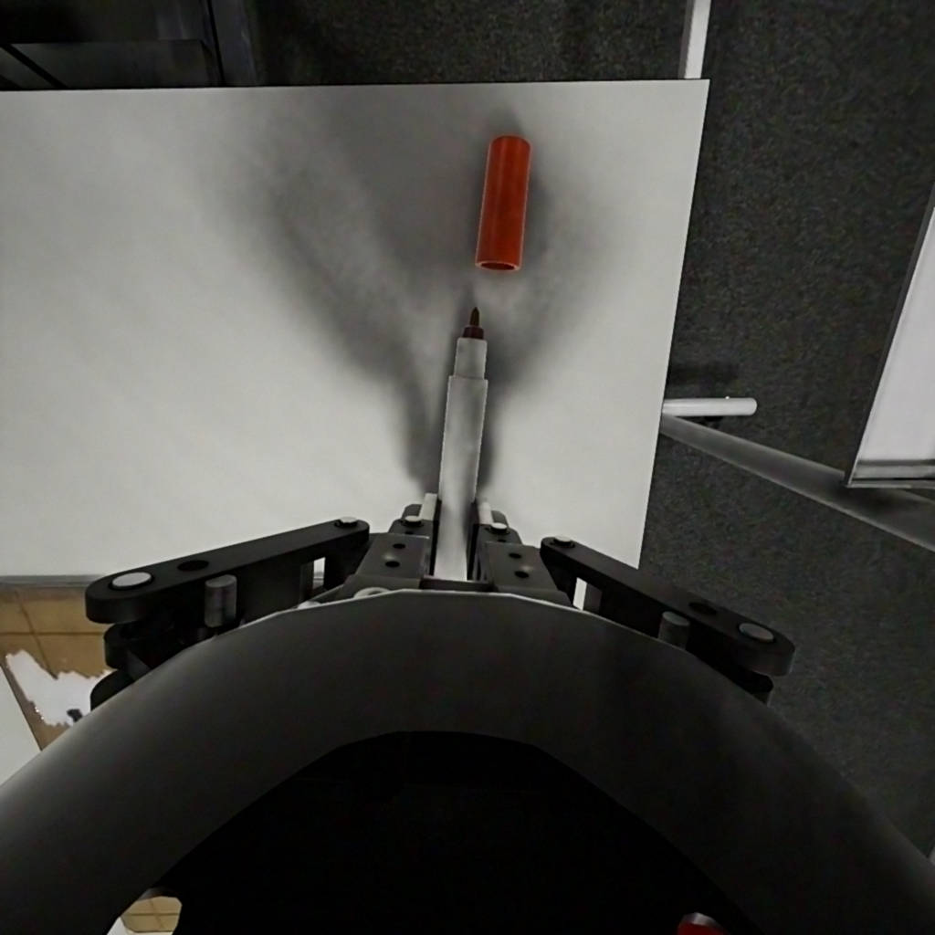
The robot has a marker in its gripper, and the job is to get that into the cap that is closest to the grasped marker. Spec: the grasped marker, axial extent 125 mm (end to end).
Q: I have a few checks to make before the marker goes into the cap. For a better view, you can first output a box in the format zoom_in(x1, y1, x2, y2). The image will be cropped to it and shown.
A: zoom_in(410, 240, 560, 390)
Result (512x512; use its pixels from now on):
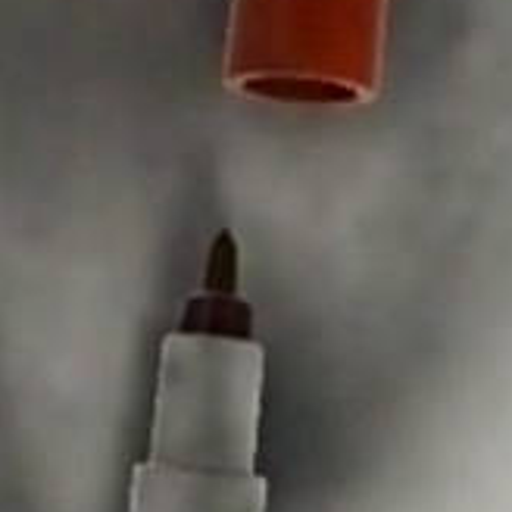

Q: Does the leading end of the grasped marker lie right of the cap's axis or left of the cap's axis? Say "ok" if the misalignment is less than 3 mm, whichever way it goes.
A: left

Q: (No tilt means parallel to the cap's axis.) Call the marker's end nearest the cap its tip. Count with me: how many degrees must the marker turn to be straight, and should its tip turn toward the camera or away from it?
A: 5 degrees, toward the camera.

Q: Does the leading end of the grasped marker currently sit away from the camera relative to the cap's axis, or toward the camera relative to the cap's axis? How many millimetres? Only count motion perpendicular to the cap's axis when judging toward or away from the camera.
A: 2 mm toward

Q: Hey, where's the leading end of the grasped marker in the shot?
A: (226, 225)

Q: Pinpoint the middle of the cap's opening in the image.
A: (299, 90)

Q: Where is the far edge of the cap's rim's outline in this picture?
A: (297, 101)

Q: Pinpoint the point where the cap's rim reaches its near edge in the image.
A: (302, 78)

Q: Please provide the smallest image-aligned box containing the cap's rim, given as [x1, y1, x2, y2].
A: [244, 77, 356, 103]

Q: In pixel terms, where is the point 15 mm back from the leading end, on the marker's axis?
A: (211, 369)

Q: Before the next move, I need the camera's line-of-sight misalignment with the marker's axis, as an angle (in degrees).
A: 79

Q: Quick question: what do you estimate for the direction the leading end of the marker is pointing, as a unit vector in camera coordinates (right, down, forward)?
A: [0.10, -0.97, -0.21]

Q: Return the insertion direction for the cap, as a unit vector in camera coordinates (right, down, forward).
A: [0.09, -0.95, -0.31]

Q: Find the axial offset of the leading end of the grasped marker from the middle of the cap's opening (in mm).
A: 14

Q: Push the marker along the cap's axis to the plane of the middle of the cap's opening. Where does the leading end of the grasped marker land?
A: (239, 81)
